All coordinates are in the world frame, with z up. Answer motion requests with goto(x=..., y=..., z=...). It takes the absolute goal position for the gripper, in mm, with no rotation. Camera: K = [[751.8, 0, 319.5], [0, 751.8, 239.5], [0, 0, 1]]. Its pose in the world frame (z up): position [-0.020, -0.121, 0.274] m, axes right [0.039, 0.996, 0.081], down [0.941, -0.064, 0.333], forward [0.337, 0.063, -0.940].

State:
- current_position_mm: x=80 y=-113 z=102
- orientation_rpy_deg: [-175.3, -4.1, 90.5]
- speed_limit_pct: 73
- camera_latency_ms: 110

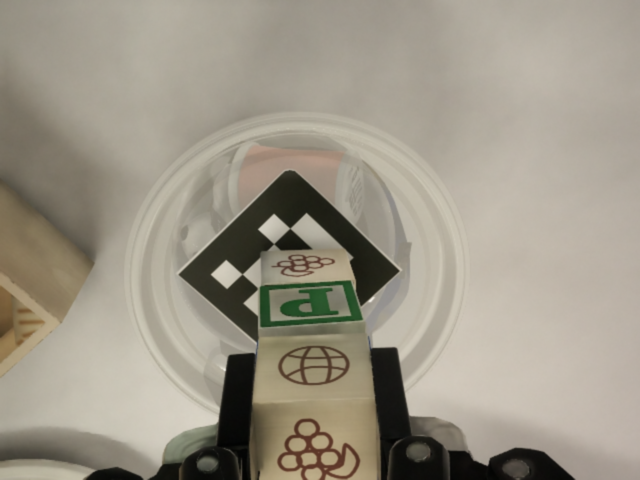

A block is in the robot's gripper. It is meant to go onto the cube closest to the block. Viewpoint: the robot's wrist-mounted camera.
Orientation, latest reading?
[-175.3, -4.1, 90.5]

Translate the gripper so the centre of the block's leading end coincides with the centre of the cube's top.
goto(x=80, y=-113, z=97)
